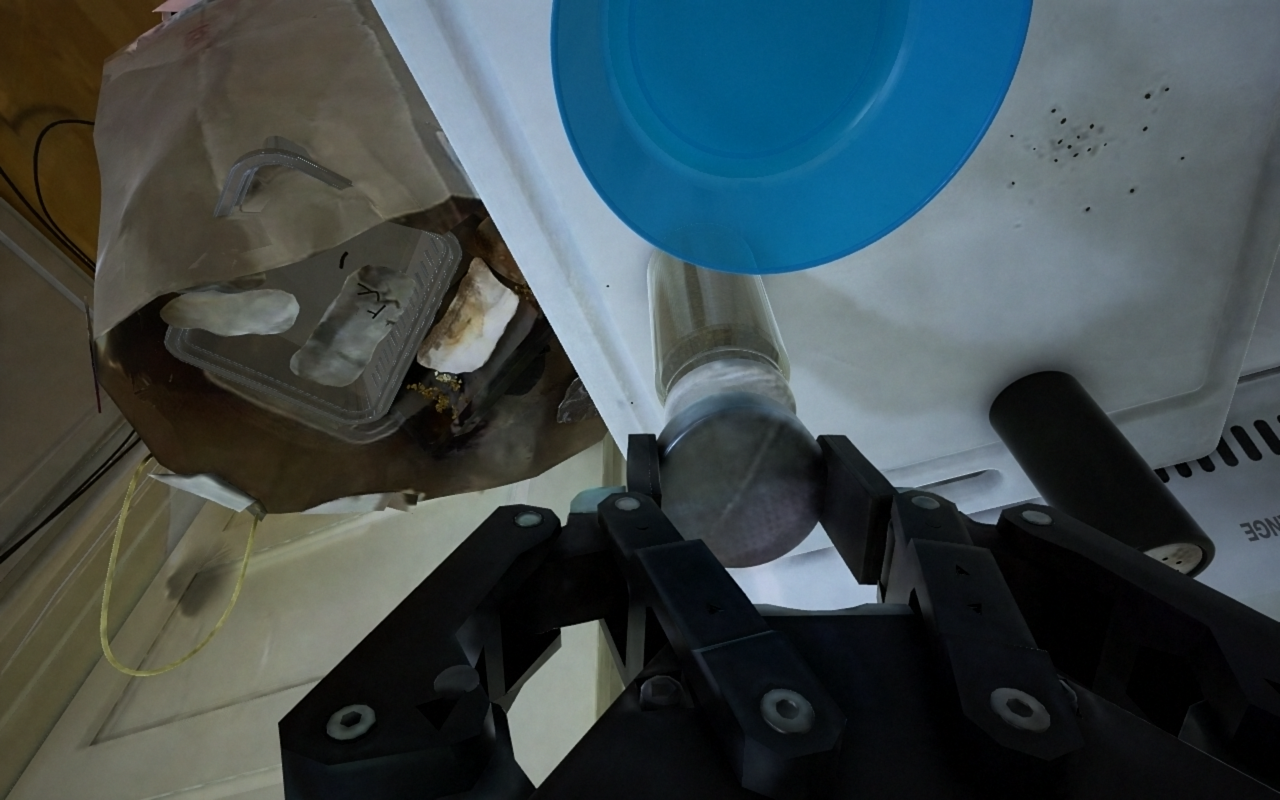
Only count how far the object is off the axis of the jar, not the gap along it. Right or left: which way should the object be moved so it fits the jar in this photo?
right
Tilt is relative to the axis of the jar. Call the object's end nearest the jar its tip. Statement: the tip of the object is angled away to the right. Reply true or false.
false
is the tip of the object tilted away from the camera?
yes
